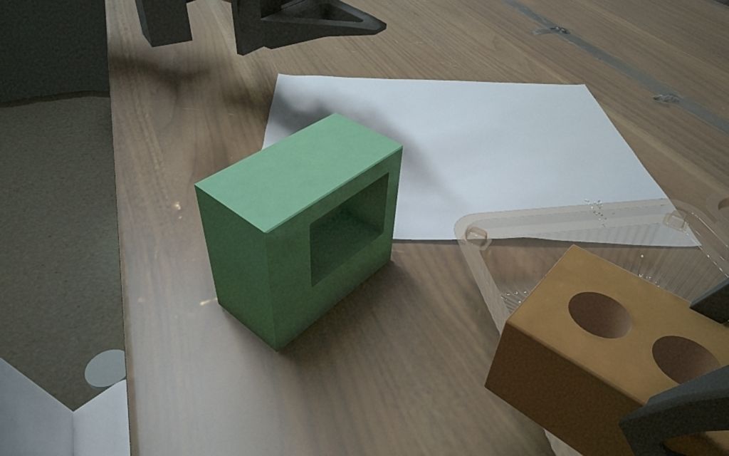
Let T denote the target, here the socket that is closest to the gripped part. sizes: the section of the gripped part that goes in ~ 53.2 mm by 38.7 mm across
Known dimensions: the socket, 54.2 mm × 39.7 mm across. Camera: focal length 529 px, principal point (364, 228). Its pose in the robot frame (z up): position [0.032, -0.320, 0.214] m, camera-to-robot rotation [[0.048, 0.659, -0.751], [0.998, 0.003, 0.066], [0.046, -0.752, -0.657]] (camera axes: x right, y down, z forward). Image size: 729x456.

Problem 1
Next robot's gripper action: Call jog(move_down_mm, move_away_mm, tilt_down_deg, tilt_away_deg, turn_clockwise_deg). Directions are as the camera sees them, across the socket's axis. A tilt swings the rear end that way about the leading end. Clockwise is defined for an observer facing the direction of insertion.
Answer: jog(8.1, 9.7, 0, 1, -1)
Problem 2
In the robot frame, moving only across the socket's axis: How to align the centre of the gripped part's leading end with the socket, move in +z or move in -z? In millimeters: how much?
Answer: -z, 12.6 mm
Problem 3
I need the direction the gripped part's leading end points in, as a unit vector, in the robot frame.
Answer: [-0.69, -0.72, -0.01]
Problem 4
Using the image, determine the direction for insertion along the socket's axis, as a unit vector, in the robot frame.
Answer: [-0.69, -0.73, 0.00]
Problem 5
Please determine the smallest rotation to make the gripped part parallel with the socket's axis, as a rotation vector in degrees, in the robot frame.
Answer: [-1, 0, 1]
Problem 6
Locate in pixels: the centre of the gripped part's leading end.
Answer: (528, 313)
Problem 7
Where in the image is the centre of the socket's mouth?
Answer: (350, 229)
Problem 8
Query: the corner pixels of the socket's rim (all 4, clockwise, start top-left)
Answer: (309, 224), (389, 171), (383, 232), (311, 288)
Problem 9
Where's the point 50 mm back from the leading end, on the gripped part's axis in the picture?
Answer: (662, 392)
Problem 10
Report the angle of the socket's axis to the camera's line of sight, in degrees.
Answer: 61 deg
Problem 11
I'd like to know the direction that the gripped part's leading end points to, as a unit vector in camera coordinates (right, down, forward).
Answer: [-0.75, -0.45, 0.48]
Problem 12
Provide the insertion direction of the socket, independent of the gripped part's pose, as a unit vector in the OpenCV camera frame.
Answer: [-0.76, -0.46, 0.47]
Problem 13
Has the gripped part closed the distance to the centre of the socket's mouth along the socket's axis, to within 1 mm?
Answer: no
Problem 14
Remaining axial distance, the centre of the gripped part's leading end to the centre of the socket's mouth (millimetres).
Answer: 91.1 mm
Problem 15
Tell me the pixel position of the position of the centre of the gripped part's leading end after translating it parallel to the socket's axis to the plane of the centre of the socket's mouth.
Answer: (350, 209)
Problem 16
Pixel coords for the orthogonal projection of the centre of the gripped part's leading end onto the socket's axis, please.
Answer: (521, 333)
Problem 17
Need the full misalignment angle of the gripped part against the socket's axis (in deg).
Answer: 1 deg
